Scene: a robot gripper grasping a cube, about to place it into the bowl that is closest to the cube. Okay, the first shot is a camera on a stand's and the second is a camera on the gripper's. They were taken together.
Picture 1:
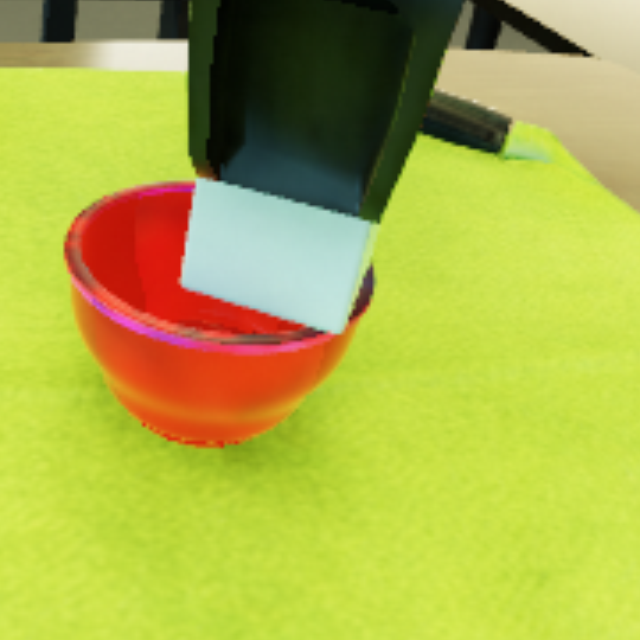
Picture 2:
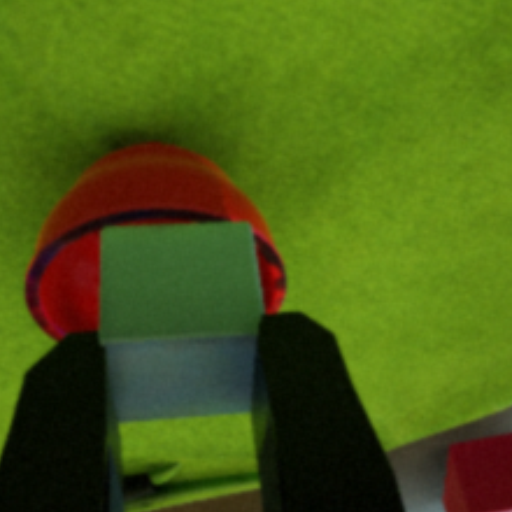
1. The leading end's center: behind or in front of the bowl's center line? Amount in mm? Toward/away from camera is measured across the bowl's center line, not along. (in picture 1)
5 mm in front

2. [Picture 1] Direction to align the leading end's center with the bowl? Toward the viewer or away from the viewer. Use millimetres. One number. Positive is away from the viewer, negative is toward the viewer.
5

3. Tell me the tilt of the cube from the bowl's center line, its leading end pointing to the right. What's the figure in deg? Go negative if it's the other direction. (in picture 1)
-2
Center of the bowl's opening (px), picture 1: (221, 250)
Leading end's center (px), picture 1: (280, 272)
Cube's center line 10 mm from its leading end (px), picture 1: (293, 212)
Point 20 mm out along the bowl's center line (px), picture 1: (240, 128)
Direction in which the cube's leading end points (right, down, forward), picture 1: [-0.17, 0.85, 0.50]
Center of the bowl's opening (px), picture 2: (160, 298)
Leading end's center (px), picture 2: (178, 268)
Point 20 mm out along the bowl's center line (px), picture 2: (164, 392)
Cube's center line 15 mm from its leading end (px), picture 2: (183, 337)
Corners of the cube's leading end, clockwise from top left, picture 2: (100, 223), (251, 218), (245, 305), (113, 312)
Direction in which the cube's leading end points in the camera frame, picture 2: [-0.15, -0.78, 0.60]
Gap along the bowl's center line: 1 mm
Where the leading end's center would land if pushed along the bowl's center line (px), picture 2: (178, 263)
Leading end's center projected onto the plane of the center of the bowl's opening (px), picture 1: (279, 278)

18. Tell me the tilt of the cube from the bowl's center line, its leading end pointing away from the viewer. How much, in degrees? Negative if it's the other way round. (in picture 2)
2
